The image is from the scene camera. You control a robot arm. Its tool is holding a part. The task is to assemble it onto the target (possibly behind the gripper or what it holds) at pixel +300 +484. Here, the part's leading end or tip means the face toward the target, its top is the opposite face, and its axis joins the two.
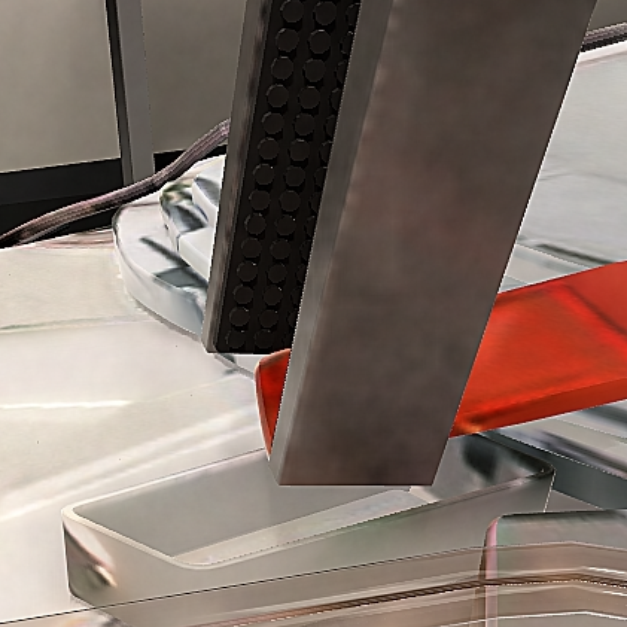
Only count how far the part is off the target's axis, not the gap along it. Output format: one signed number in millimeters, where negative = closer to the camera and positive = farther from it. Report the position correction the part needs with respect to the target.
-14

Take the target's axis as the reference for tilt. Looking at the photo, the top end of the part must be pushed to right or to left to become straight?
right

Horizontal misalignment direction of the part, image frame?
right

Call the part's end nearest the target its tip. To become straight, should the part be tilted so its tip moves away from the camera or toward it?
It should be tilted so its tip moves toward the camera.

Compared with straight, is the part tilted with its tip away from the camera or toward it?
It's tilted with its tip away from the camera.

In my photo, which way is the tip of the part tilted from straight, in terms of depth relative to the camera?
Away from the camera
